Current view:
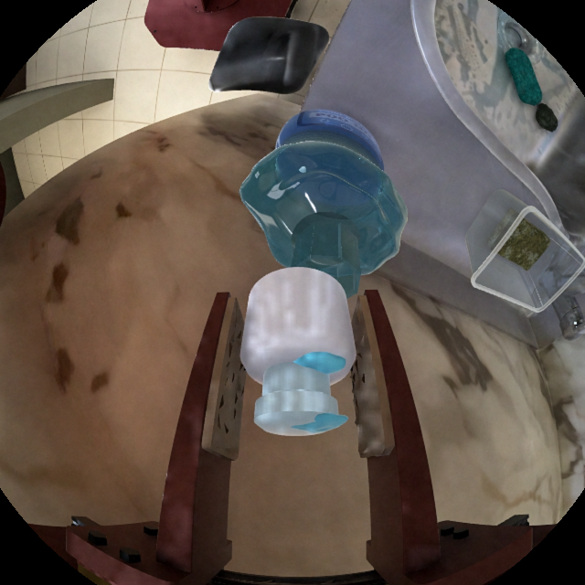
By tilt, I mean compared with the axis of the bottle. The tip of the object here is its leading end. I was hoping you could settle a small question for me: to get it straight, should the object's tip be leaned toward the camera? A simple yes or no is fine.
Yes
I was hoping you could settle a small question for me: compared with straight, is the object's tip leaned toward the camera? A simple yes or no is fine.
No
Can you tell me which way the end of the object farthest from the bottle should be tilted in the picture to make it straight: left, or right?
Left
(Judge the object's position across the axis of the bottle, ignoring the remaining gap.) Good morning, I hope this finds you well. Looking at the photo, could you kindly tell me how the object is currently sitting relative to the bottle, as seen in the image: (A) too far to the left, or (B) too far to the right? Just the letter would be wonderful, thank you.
A
